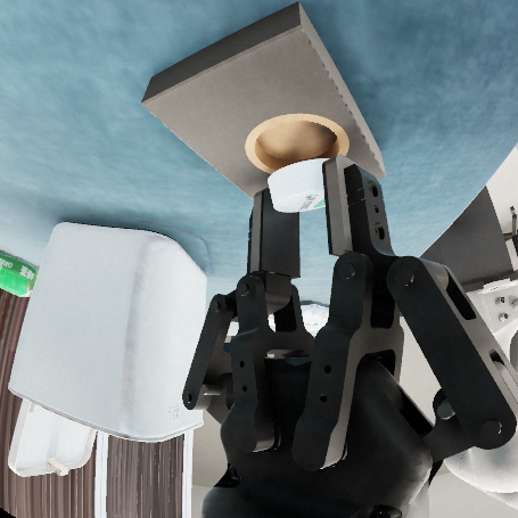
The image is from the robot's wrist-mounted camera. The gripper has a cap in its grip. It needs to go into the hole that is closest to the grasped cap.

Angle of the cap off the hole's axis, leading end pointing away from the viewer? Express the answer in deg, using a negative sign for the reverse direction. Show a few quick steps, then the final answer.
If it were straight, the cap would be seen about 57° from end-on
It's seen about 72° from end-on
Its tail end leans 72 - 57 = 15° away from the viewer, so its leading end points toward the viewer
Final answer: -15
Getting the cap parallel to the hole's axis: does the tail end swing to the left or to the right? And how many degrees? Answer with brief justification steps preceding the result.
Leading end at (306, 174)
10 mm back along its center line: (311, 196)
If it were straight, that would be at (307, 194)
The difference has a component of 3.8 px to the right
At about 2.45 px/mm, that's 3.8 / 2.45 = 1.6 mm
Its tail end leans asin(1.6 / 10) = 9° that way, so its leading end points to the left
Final answer: Left, 9°
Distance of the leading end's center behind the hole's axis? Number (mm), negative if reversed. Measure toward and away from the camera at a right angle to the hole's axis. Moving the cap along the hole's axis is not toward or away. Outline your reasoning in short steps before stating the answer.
Leading end at (306, 174), hole at (297, 149)
Gap along the axis ≈ 7.0 mm
Pushed straight in, it lands at (305, 160)
Its miss has a component of 11.5 px away from the viewer
Scale that way ≈ 1.4 px/mm
Offset = 11.5 / 1.4 = 8.2 mm
Final answer: 8.2
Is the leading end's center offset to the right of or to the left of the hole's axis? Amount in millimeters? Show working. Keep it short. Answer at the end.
Leading end at (306, 174), hole at (297, 149)
Gap along the axis ≈ 7.0 mm
Pushed straight in, it lands at (305, 160)
Its miss has a component of 7.9 px to the right
Scale that way ≈ 2.35 px/mm
Offset = 7.9 / 2.35 = 3.4 mm
Final answer: Right, 3.4 mm
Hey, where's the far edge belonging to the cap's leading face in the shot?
(305, 185)
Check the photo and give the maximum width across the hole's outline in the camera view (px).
86 px
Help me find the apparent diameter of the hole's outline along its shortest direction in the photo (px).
52 px
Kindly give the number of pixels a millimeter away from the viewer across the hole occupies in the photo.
1.5
